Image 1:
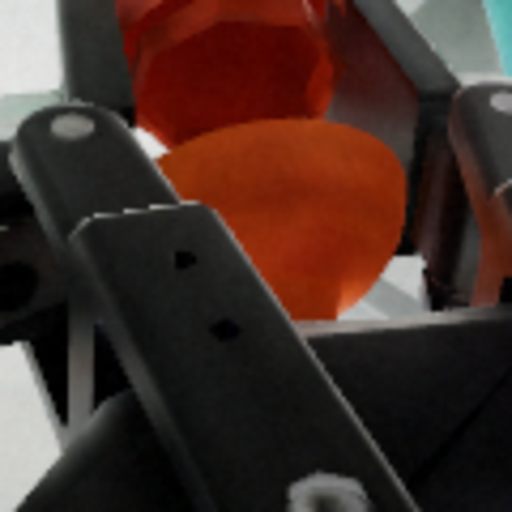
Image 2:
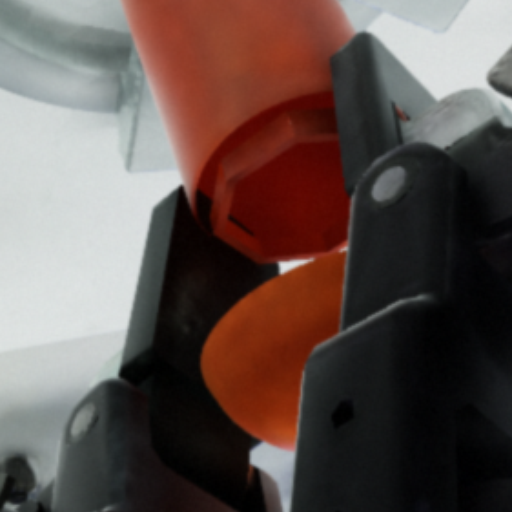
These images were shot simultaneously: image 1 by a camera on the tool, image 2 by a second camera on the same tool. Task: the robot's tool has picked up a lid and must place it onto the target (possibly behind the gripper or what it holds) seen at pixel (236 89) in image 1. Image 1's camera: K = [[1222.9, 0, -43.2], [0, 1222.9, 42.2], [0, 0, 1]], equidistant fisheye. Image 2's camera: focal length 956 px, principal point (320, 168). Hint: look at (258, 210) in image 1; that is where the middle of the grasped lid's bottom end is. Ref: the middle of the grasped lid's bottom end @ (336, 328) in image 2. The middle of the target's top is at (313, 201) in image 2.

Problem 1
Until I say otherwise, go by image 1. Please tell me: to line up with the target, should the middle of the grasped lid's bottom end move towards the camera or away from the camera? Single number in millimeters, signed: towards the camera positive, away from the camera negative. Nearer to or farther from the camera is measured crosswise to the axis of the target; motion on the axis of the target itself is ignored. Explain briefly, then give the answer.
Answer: Image 1: leading end at (258, 210), target at (236, 89)
Image 2: leading end at (336, 328), target at (313, 201)
Let g be the gap along the axis, d the offset away from image 1's camera, and s the offset to the right in image 1
s ≈ -0.1 mm
In image 1 it looks 14.4 mm out along the axis: 0.76 g + 0.65 d = 14.4
In image 2 it looks -2.7 mm across the axis (right is positive): 0.68 d + 0.73 s = -2.7
Solving: g = 22.3 mm, d = -3.9 mm
=> -3.9
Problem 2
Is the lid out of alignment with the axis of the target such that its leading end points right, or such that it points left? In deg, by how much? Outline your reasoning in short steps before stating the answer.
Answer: Leading end at (258, 210)
10 mm back along its center line: (270, 282)
If it were straight, that would be at (271, 281)
The difference has a component of 1.5 px left
At about 8.87 px/mm, that's 1.5 / 8.87 = 0.2 mm
Its rear end leans asin(0.2 / 10) = 1° that way, so its leading end points right
=> 1 degree right
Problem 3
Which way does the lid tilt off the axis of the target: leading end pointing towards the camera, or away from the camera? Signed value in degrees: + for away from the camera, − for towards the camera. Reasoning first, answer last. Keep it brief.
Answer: If it were straight, the lid would be seen about 55° from end-on
It's seen about 56° from end-on
Its rear end leans 56 - 55 = 1° away from the camera, so its leading end points towards the camera
=> -1
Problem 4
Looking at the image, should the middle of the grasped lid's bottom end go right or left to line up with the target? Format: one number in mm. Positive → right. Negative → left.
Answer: 0.1
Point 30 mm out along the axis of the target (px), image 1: (272, 282)
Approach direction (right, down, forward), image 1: [0.00, -0.72, 0.70]
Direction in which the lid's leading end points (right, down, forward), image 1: [0.01, -0.73, 0.68]
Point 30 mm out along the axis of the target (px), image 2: (378, 383)
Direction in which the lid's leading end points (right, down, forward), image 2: [-0.28, -0.74, 0.61]
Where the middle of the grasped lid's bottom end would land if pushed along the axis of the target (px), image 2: (291, 196)
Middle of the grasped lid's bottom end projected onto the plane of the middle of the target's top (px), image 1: (231, 70)
